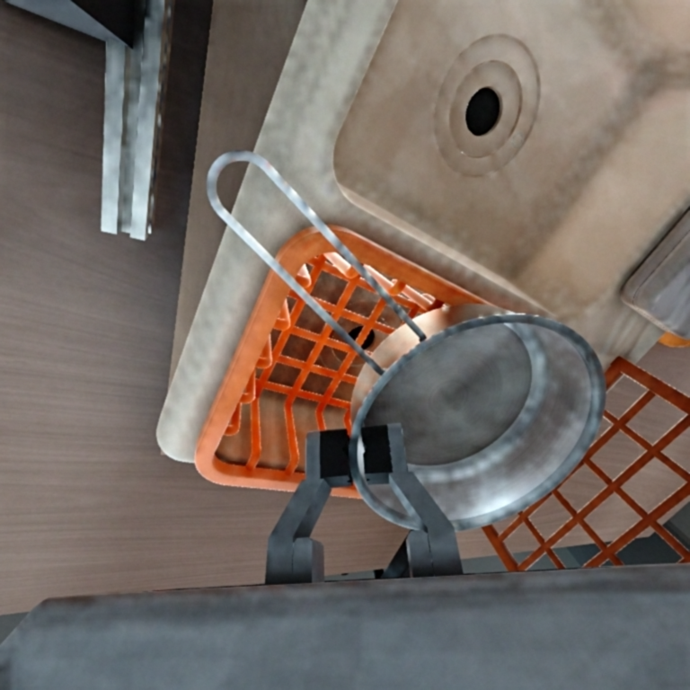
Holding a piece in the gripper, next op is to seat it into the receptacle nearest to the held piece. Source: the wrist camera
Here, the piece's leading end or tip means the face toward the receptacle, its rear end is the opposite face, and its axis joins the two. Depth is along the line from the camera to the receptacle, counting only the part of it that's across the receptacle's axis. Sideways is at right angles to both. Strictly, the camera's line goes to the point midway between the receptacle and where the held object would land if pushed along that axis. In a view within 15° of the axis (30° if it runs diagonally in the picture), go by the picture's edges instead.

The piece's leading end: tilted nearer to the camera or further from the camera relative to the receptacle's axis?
Further

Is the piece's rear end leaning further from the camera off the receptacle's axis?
No

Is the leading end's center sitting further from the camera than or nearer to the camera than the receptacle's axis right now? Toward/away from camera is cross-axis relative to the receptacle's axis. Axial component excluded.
Nearer

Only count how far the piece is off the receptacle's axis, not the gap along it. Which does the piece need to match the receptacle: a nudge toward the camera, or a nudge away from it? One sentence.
It needs a nudge away from the camera.

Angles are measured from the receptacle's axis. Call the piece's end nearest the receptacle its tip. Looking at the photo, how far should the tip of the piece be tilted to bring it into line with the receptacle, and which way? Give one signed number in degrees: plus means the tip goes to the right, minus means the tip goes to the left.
-2°

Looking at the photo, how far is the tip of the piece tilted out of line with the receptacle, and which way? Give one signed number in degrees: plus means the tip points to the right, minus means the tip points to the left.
2°

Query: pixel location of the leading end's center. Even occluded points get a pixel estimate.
(448, 397)

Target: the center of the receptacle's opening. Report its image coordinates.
(402, 412)

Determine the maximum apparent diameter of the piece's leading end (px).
198

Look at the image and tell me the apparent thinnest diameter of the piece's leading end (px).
153

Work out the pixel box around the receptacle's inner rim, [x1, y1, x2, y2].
[204, 238, 571, 501]

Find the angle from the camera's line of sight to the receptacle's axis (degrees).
49

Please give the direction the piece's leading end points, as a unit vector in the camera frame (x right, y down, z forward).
[-0.15, -0.42, 0.90]

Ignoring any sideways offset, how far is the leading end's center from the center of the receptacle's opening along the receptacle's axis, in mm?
8.7 mm

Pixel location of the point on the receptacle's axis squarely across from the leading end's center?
(409, 425)

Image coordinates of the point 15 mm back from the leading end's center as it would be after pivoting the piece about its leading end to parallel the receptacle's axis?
(466, 420)
